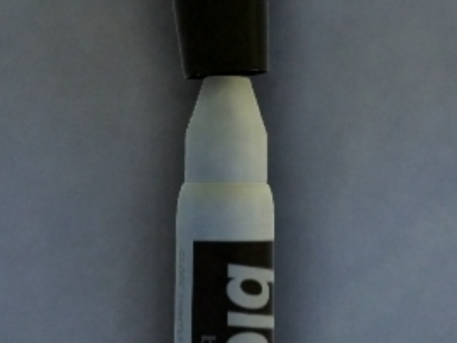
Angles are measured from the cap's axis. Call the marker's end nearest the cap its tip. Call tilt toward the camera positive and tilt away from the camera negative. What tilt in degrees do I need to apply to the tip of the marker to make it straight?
+3.7°
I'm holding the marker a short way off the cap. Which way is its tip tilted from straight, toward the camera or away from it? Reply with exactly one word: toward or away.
away
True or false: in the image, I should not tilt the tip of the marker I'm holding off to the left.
False
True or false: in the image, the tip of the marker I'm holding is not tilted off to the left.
True
